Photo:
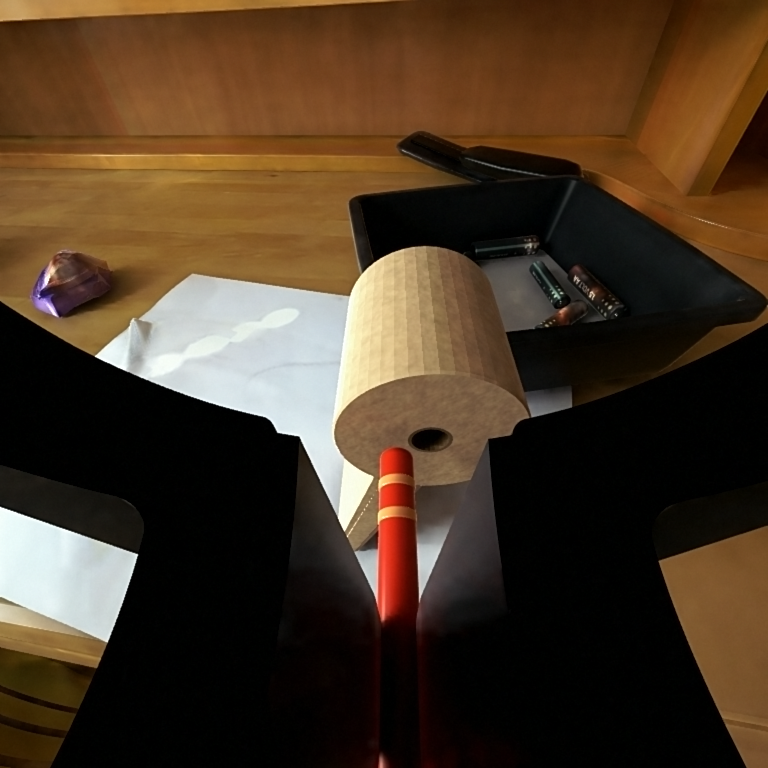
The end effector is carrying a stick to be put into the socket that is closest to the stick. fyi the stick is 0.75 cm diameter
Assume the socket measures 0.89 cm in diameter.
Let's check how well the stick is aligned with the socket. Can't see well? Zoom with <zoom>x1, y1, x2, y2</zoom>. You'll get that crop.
<zoom>280, 380, 510, 610</zoom>
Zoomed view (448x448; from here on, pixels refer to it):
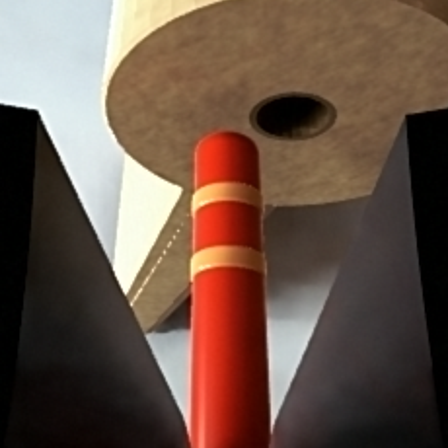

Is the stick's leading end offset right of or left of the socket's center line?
Left

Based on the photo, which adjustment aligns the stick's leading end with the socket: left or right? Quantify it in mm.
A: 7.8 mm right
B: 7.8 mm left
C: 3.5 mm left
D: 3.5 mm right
A
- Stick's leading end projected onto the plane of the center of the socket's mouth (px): (227, 100)
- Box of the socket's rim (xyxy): [255, 96, 330, 137]
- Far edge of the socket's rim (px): (292, 137)
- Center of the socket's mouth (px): (292, 117)
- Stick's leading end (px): (227, 142)

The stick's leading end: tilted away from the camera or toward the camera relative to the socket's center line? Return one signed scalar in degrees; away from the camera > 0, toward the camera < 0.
-1
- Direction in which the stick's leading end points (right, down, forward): [0.01, -0.75, 0.66]

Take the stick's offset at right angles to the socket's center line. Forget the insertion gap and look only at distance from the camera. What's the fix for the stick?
Move it away from the camera.

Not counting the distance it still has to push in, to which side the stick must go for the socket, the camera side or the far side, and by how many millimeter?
To the far side, 4.0 mm.
